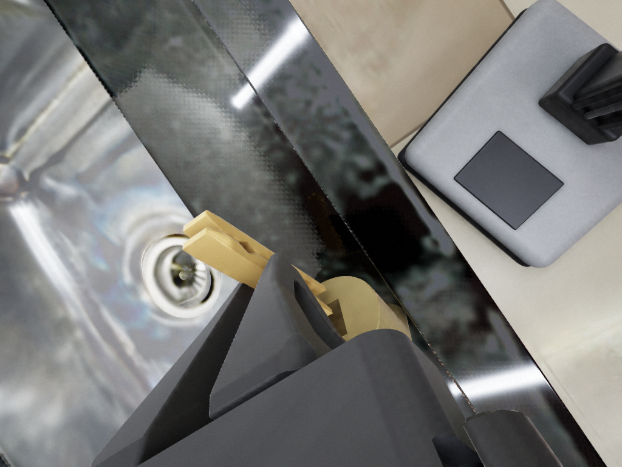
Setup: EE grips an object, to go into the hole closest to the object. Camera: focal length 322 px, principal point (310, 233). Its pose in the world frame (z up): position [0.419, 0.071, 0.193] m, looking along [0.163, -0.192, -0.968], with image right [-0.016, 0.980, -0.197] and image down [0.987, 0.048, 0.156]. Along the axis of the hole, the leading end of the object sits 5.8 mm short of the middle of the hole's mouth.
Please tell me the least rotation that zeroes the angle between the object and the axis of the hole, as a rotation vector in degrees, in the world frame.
[8, -11, 0]
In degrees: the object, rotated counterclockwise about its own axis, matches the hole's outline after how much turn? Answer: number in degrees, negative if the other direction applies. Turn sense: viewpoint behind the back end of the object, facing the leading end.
3
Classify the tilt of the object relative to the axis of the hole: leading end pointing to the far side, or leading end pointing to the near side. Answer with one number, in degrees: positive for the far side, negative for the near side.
12
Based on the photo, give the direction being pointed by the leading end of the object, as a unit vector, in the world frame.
[0.56, 0.39, -0.73]
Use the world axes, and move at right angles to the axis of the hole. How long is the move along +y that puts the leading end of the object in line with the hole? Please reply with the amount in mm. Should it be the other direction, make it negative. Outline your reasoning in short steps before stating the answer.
Move toward the bottom of the picture ≈ 4.1 mm, along [0.72, -0.57, 0.40]
Move to the far side ≈ -6.7 mm, along [-0.12, -0.66, -0.74]
y: 4.1 × -0.57 + -6.7 × -0.66 = 2.1 mm
=> 2.1
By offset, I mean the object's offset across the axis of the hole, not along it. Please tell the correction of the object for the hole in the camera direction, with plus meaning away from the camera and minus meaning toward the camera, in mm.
-6.7 mm
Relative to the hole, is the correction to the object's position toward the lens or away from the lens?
Toward the lens
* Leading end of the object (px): (319, 304)
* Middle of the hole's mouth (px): (328, 322)
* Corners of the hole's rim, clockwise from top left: (311, 313), (338, 298), (347, 333), (317, 349)
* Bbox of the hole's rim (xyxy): [311, 298, 347, 349]
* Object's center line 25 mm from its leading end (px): (290, 286)
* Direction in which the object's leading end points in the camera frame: [0.52, 0.46, 0.72]
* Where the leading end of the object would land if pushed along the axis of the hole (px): (326, 309)
